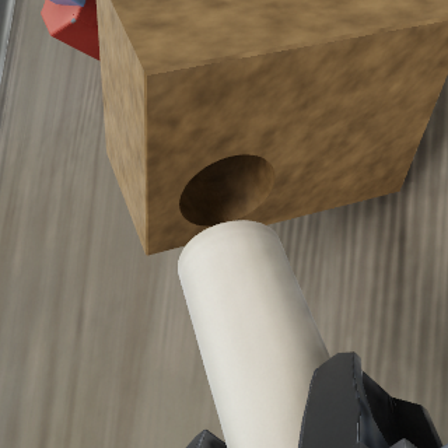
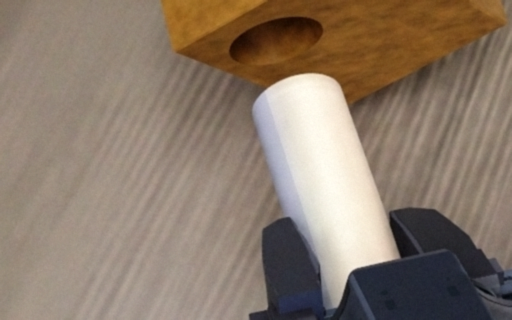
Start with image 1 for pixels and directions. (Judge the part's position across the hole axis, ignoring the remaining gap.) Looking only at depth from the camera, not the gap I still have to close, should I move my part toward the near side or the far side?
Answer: Toward the far side.
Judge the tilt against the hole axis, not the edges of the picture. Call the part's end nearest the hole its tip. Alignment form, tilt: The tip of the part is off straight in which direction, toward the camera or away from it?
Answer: The tip is off straight by 9° away from the camera.
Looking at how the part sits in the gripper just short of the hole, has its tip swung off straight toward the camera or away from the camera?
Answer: Its tip has swung 9° away from the camera.
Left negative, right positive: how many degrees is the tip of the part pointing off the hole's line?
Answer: 4°
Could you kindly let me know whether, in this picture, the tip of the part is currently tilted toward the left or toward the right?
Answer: The tip is tilted toward the right.
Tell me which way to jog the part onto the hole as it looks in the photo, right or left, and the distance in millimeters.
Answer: Right, 8.0 millimeters
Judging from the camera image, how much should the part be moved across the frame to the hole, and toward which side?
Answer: 8.0 mm toward the right
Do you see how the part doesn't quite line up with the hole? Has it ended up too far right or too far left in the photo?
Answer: It's ended up too far left.
